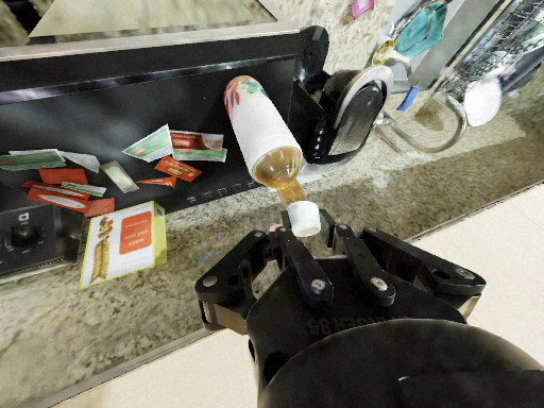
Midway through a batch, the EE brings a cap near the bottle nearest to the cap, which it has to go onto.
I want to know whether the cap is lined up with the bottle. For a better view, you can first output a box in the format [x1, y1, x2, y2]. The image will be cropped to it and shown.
[240, 160, 350, 270]
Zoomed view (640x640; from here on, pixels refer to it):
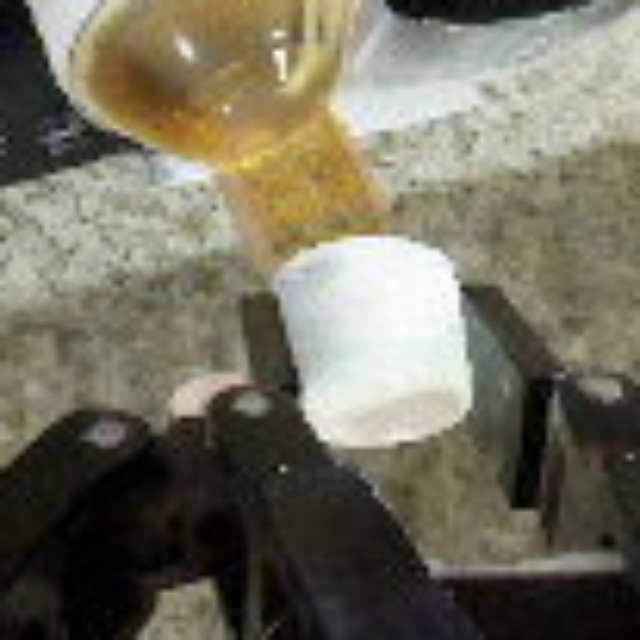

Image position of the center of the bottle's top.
[325, 244]

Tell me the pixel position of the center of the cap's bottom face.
[360, 283]

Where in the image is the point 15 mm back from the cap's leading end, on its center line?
[367, 360]

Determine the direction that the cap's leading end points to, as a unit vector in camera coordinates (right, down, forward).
[0.02, -0.85, 0.52]

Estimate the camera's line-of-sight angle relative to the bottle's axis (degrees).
67

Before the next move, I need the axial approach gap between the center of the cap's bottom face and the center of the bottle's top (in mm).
9

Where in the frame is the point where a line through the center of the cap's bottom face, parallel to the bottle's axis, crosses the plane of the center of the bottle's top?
[340, 243]

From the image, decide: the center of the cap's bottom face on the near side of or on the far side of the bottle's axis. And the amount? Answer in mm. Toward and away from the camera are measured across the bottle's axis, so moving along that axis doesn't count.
Can't tell exactly from this view: somewhere between 7 mm to the near side and 5 mm to the far side. I'd look again from closer, or from another side.

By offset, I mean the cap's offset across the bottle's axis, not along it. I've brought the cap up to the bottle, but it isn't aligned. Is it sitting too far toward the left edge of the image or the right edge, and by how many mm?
The right edge, 2 mm

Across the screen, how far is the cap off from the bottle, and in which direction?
2 mm to the right

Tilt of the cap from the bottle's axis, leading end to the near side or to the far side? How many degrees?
11° to the far side

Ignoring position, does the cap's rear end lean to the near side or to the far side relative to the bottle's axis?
near side

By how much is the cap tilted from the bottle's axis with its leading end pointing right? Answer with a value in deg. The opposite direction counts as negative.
19
